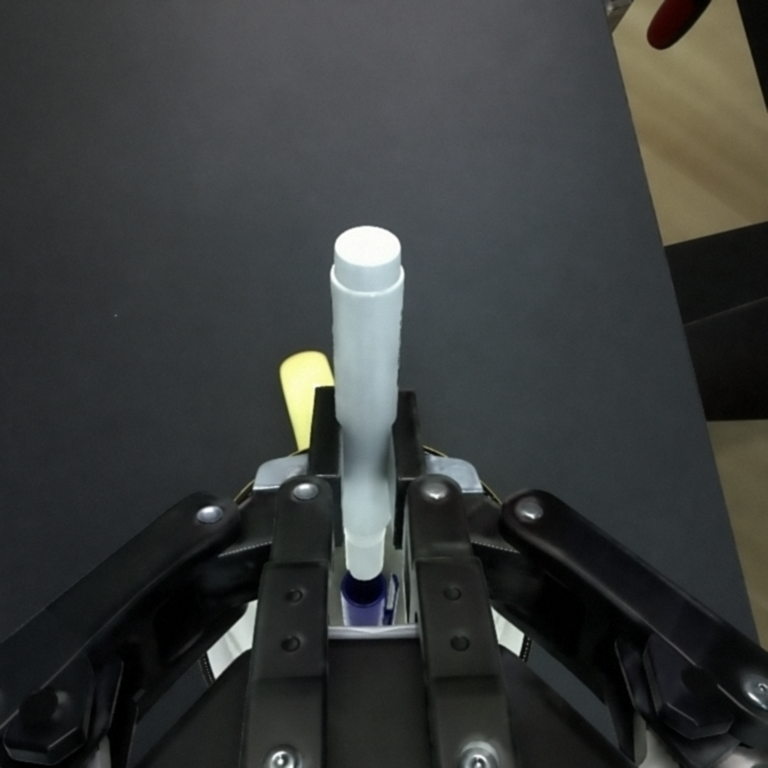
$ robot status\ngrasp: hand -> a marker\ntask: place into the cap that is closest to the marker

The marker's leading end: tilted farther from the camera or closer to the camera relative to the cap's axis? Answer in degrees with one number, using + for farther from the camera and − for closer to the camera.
1
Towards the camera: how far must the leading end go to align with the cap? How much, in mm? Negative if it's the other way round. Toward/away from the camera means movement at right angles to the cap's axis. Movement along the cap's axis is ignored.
-1.9
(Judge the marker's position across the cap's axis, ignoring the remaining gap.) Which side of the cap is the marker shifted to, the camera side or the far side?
The camera side, 1.9 mm.
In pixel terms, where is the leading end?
(364, 563)
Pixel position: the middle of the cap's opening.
(363, 586)
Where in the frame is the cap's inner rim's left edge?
(344, 586)
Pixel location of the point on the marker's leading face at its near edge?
(364, 580)
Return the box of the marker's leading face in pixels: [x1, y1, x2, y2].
[346, 546, 382, 580]
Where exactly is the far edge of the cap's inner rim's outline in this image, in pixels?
(363, 568)
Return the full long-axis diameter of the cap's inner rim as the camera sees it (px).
39 px
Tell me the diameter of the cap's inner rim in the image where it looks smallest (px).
35 px
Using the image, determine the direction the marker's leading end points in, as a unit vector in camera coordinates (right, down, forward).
[-0.03, 0.68, 0.73]
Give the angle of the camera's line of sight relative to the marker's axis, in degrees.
28 degrees
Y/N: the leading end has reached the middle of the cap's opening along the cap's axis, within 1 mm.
no
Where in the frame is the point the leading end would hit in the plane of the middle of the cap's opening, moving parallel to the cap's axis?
(364, 591)
